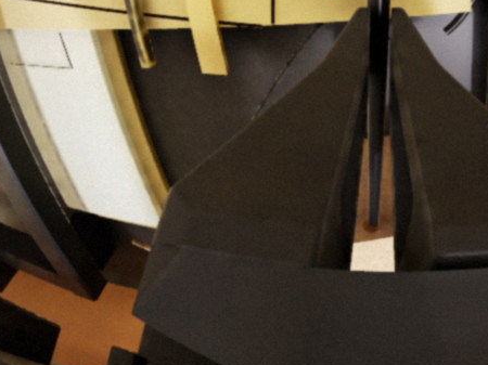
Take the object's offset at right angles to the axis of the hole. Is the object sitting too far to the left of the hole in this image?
No
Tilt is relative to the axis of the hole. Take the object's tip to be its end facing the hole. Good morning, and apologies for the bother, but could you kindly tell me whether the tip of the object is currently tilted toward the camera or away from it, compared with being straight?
Toward
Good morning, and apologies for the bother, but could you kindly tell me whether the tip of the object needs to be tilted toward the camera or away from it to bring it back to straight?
Away
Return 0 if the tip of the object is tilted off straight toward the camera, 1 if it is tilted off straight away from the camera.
0
